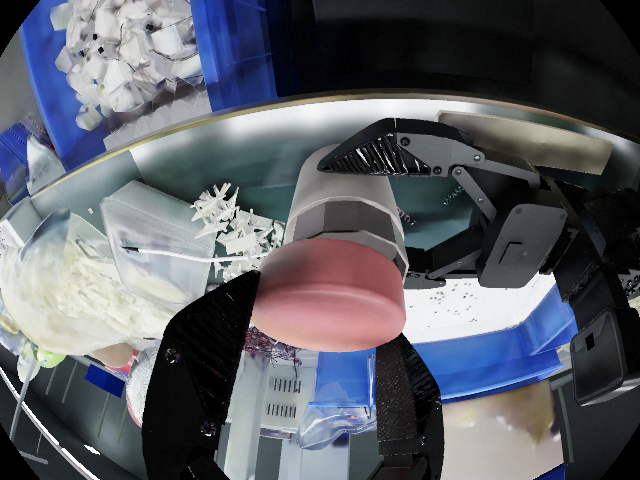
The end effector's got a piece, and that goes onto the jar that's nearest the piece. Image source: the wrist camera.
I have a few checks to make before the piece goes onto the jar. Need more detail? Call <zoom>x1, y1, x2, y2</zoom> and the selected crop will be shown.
<zoom>150, 110, 450, 410</zoom>
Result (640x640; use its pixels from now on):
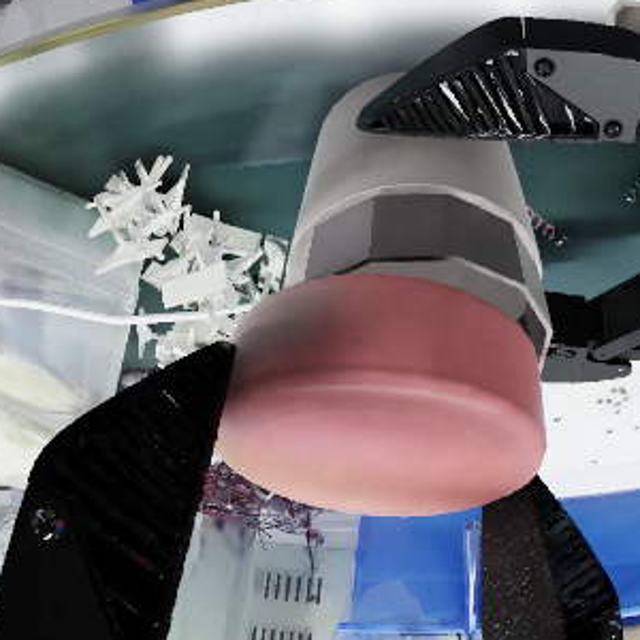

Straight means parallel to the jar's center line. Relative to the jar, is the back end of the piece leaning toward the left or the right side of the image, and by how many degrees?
Toward the left side, 2 degrees

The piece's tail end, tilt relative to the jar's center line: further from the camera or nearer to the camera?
further

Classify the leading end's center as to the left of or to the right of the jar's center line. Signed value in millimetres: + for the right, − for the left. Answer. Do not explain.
-8.4

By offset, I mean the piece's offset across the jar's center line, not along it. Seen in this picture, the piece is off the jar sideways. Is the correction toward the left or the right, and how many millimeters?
Toward the right, 8.4 mm
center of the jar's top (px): (415, 357)
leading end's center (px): (382, 375)
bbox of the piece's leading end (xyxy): [230, 270, 537, 440]
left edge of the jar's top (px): (279, 353)
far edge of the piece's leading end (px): (383, 440)
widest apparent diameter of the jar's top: 273 px
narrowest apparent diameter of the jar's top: 170 px
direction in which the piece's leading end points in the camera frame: [0.09, -0.74, 0.67]
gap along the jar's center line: 5.4 mm
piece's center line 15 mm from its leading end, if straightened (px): (379, 425)
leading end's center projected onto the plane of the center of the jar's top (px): (382, 358)
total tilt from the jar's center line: 4°
